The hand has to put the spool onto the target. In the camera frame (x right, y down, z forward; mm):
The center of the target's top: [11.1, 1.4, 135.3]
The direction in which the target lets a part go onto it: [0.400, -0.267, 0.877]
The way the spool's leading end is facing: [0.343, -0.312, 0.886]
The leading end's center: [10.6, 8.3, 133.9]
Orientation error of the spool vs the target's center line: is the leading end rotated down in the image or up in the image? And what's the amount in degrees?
2.3 degrees up
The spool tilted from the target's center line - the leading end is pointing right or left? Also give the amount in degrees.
3.5 degrees left
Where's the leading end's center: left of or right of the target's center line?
right
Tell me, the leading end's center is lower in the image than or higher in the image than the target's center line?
lower
